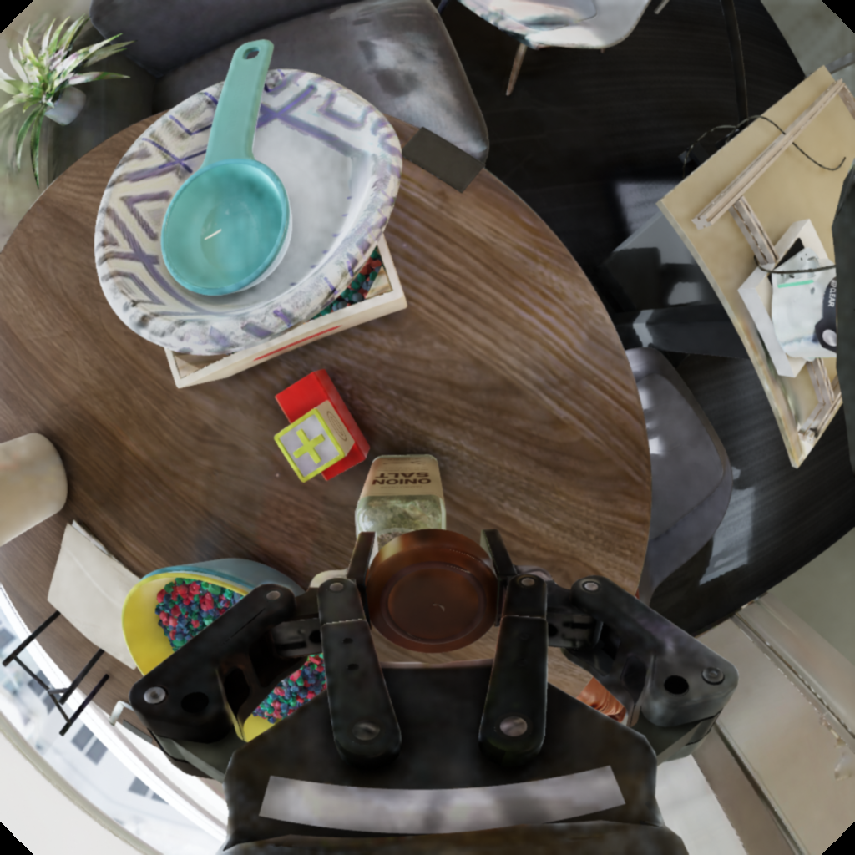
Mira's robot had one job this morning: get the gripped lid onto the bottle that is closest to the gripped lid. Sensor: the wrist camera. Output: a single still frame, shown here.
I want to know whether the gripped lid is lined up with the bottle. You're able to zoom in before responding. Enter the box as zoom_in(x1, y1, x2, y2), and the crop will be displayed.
zoom_in(280, 400, 560, 680)
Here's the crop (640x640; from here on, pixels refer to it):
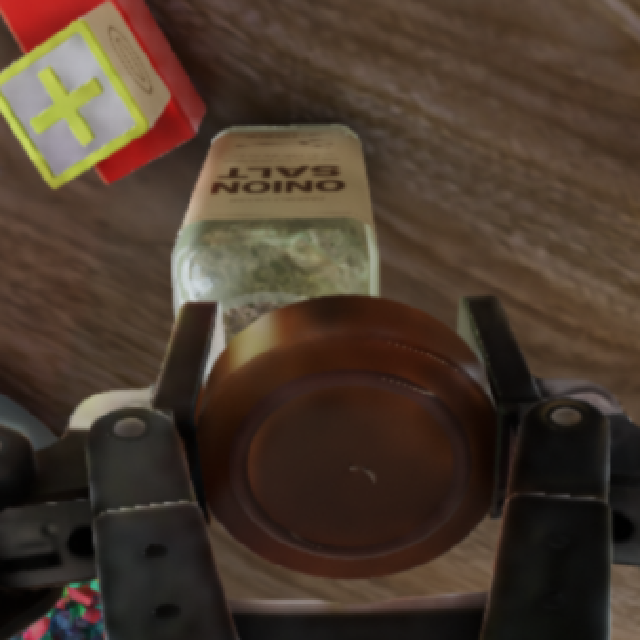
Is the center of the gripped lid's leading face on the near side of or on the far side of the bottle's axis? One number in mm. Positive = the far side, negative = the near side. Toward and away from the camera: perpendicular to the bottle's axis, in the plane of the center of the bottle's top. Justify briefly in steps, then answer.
Leading end at (348,424), bottle at (273,382)
Gap along the axis ≈ 31.7 mm
Pushed straight on, it lands at (342,326)
Its miss has a component of 56.4 px to the near side
Scale that way ≈ 4.59 px/mm
Offset = 56.4 / 4.59 = 12.3 mm
So: -12.3
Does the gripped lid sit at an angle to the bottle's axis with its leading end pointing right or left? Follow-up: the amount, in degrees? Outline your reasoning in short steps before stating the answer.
Leading end at (348,424)
10 mm back along its center line: (350,462)
If it were straight, that would be at (350,463)
The difference has a component of 0.7 px left
At about 7.02 px/mm, that's 0.7 / 7.02 = 0.1 mm
Its back end leans asin(0.1 / 10) = 1° that way, so its leading end points right
So: right, 1 degree
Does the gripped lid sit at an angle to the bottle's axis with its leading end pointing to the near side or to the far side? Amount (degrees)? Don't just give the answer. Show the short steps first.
If it were straight, the gripped lid would be seen about 35° from end-on
It's seen about 34° from end-on
Its back end leans 35 - 34 = 1° to the near side, so its leading end points to the far side
So: far side, 1 degree
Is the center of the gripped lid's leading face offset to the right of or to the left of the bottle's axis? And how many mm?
right, 12.6 mm
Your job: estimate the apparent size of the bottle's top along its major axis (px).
203 px
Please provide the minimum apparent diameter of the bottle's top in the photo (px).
169 px
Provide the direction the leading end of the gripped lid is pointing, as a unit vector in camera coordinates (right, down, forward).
[-0.02, -0.20, 0.98]
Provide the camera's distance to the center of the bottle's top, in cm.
17.6 cm
